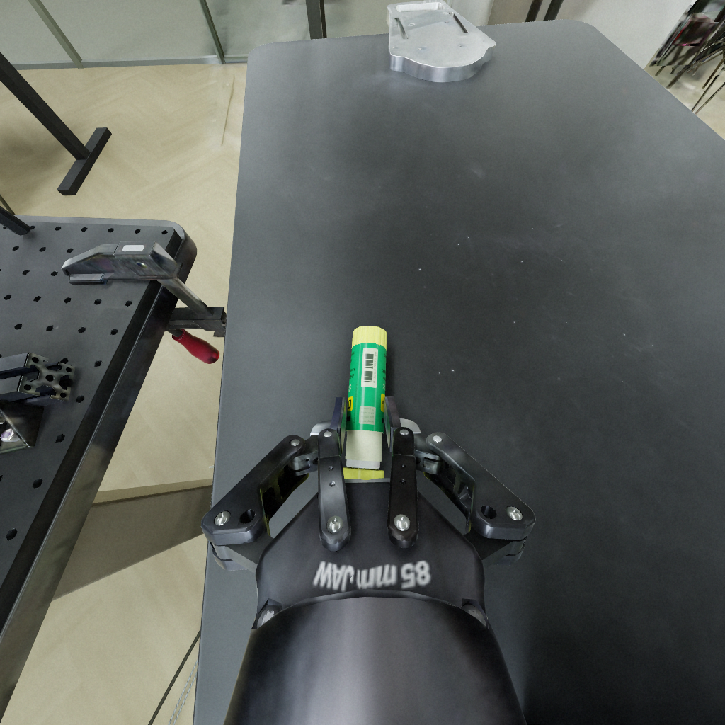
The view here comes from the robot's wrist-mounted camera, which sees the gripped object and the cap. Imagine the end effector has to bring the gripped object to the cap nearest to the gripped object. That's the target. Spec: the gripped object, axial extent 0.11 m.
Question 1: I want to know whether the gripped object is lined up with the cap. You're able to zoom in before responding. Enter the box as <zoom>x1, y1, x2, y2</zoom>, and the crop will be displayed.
<zoom>300, 340, 460, 500</zoom>
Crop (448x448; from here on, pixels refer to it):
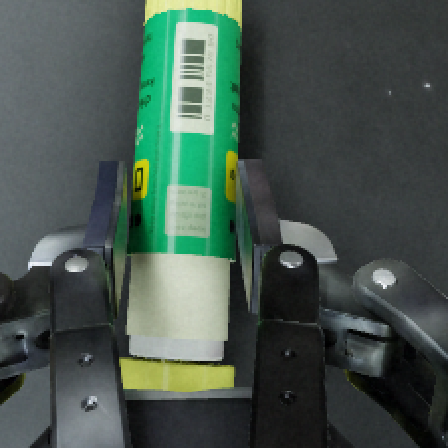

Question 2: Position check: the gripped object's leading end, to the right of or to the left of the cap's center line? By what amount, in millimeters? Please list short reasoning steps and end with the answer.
Leading end at [175, 356], cap at [176, 362]
Gap along the axis ≈ 1.3 mm
Pushed straight in, it lands at [175, 362]
Its miss has a component of 1.2 px left
Scale that way ≈ 3.79 px/mm
Offset = 1.2 / 3.79 = 0.3 mm
Answer: 0.3 mm left

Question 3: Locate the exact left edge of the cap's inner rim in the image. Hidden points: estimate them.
[124, 358]

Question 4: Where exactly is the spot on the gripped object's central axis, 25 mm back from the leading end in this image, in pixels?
[180, 258]

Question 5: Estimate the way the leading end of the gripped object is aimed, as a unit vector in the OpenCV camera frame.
[-0.06, 0.94, -0.34]

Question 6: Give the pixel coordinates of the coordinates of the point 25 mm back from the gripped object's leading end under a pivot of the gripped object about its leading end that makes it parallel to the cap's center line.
[181, 258]

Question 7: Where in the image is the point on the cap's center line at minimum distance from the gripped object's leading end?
[176, 356]
